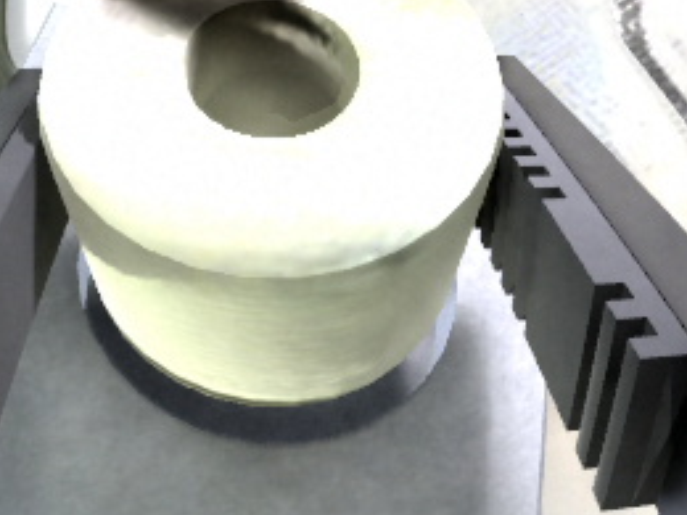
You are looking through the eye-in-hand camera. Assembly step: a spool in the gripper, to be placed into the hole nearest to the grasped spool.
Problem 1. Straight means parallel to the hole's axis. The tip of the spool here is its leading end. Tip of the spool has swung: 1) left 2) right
2
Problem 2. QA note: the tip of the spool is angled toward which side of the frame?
Right
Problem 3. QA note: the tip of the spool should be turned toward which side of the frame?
Left
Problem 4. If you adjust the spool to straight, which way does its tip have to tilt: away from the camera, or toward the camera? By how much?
Toward the camera, 4.4 degrees
